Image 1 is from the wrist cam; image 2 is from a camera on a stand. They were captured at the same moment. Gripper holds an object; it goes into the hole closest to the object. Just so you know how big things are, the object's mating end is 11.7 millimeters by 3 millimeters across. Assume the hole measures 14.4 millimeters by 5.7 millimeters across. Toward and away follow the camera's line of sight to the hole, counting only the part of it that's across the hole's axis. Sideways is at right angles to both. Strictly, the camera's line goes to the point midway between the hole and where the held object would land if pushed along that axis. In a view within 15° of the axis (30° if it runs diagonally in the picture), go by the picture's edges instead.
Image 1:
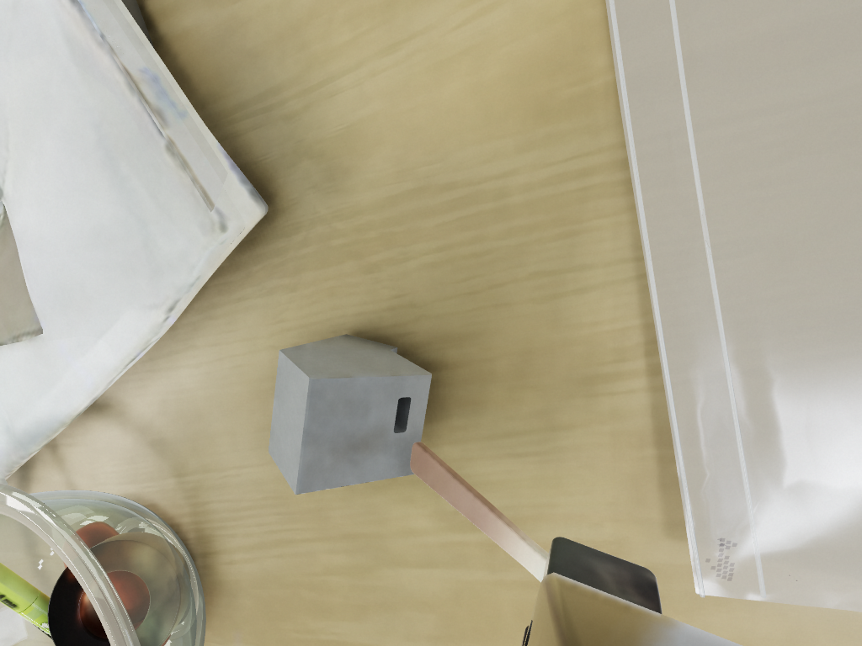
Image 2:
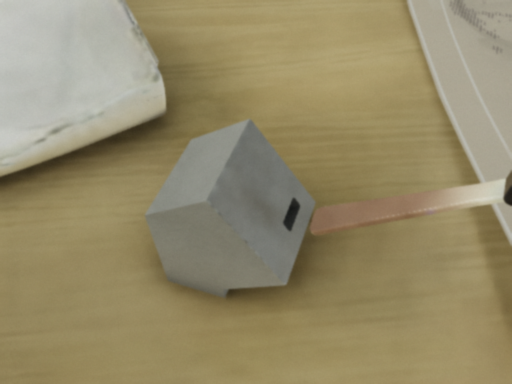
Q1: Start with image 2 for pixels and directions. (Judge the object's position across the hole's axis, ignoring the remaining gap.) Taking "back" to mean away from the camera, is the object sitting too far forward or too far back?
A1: too far forward
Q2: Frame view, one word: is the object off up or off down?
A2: down
